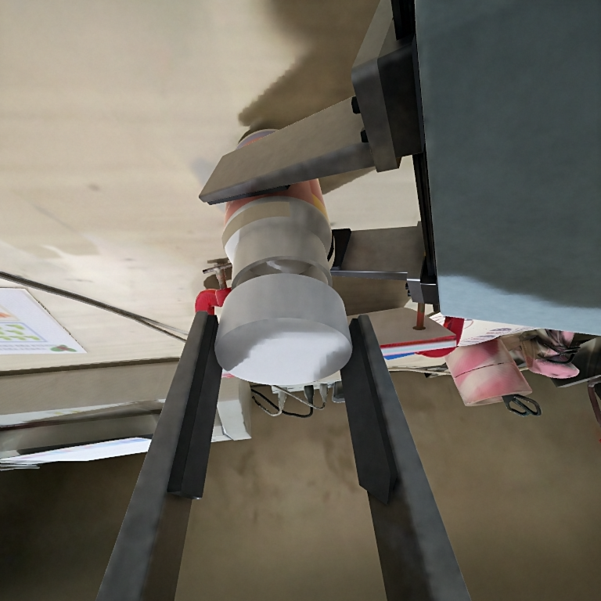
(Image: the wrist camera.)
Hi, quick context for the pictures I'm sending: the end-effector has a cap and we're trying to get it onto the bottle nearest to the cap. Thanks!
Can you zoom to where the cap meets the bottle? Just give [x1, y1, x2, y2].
[170, 180, 390, 400]
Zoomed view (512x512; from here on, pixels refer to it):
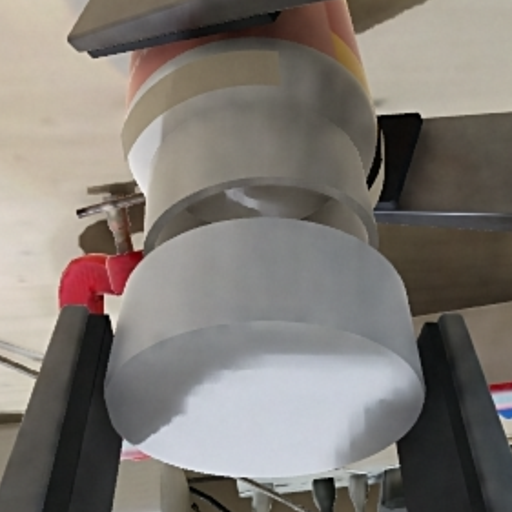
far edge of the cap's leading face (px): (272, 392)
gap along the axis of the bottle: 14 mm
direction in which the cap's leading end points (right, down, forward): [-0.04, -0.75, 0.66]
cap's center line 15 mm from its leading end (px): (266, 391)
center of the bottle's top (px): (263, 259)
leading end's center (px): (266, 320)
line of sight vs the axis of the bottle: 54 degrees
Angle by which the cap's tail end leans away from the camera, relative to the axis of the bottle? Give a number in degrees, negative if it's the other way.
-7
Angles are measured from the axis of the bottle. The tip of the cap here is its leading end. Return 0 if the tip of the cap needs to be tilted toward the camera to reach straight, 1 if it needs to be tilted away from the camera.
0
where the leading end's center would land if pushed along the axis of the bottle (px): (261, 261)
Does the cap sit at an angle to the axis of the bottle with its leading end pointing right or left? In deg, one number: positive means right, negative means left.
4
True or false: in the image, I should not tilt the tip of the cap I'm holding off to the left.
False
